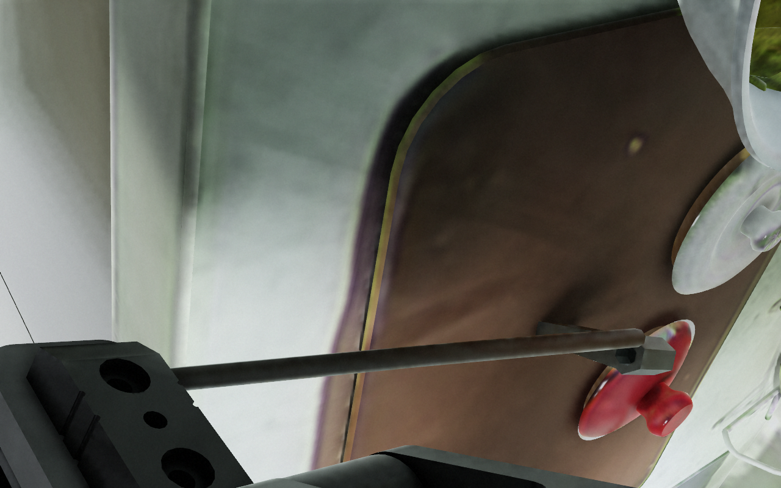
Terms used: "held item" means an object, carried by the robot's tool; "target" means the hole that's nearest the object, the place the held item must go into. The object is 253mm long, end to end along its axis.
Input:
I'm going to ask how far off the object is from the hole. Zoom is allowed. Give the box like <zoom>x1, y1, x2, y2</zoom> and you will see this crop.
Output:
<zoom>600, 290, 700, 390</zoom>
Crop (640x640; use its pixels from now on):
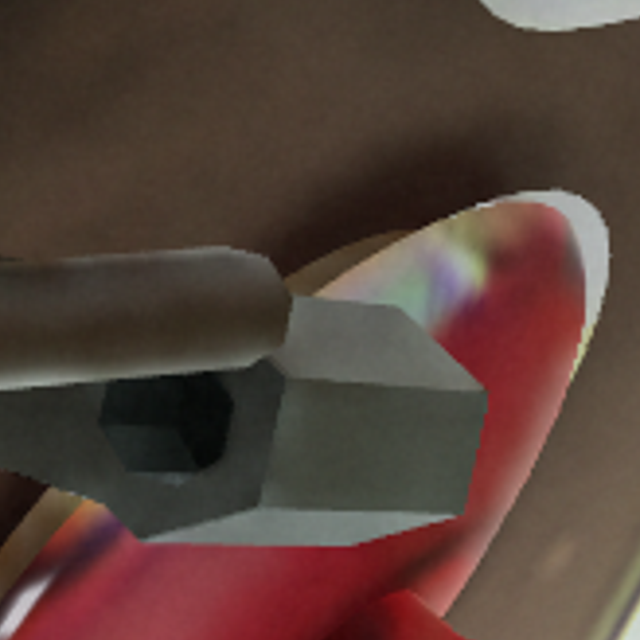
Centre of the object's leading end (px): (249, 305)
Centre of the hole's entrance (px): (165, 413)
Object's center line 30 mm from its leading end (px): (16, 327)
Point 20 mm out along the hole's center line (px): (7, 403)
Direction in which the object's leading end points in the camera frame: [0.63, 0.05, 0.78]
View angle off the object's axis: 22°
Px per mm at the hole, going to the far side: 17.3
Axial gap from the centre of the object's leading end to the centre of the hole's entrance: 1 mm
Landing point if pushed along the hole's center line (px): (258, 306)
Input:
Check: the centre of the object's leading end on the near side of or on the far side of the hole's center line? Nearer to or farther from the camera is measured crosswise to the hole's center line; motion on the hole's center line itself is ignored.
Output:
Near side
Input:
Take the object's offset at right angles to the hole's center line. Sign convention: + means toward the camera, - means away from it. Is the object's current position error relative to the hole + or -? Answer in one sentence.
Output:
The error is +.
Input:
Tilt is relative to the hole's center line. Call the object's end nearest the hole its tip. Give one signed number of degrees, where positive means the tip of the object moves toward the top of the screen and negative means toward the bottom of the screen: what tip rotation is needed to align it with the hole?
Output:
-4
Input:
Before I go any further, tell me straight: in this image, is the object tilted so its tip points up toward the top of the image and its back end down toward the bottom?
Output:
Yes
